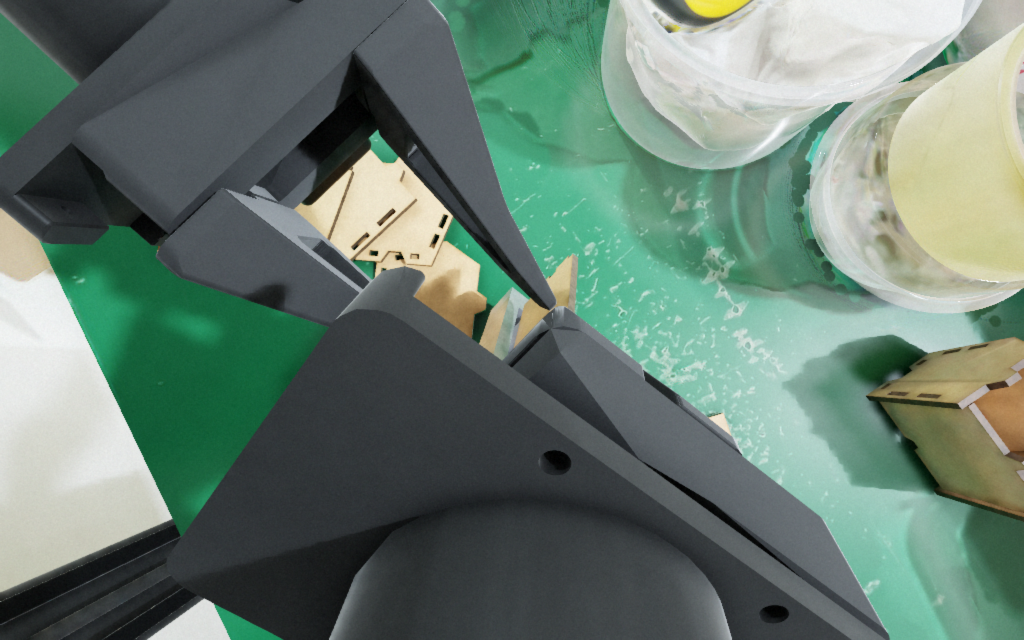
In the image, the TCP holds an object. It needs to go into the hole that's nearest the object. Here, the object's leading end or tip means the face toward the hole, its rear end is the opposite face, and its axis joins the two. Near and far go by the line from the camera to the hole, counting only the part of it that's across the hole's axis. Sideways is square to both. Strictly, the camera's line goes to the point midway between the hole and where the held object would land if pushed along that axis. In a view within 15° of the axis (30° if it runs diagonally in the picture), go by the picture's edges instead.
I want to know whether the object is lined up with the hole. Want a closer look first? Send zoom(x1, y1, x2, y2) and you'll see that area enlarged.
zoom(430, 240, 650, 460)
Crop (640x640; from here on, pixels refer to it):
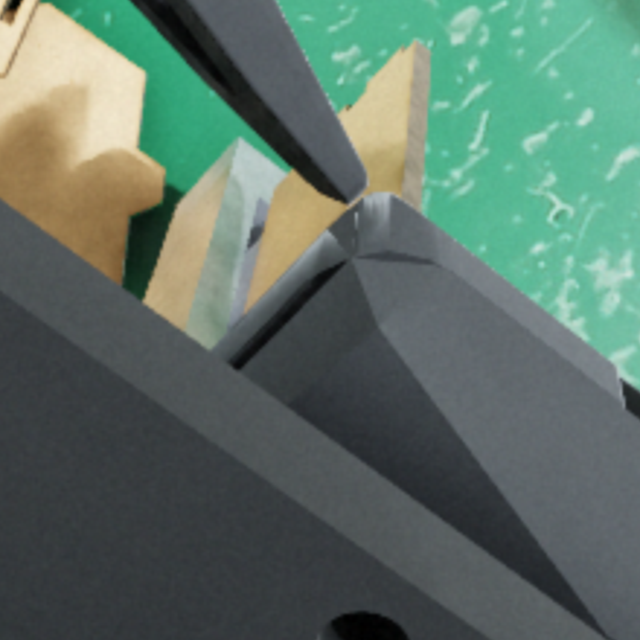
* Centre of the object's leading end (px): (258, 292)
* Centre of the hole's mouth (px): (248, 303)
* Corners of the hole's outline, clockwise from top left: (258, 196), (282, 214), (236, 442), (205, 420)
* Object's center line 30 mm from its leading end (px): (410, 139)
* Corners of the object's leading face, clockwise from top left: (274, 188), (289, 199), (238, 425), (219, 411)
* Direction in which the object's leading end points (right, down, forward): [-0.61, 0.64, 0.48]
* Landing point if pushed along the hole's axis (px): (232, 320)
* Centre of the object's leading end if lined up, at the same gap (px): (274, 276)
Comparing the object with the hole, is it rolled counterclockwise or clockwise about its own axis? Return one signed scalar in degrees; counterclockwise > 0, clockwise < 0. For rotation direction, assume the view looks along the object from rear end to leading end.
1
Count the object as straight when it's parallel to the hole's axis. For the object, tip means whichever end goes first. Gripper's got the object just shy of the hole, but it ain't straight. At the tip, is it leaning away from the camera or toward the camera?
Away
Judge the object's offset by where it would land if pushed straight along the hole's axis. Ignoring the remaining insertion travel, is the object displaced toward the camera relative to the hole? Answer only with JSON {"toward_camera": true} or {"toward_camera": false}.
{"toward_camera": true}
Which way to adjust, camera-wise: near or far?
Far.
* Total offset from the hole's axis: 6.9 mm
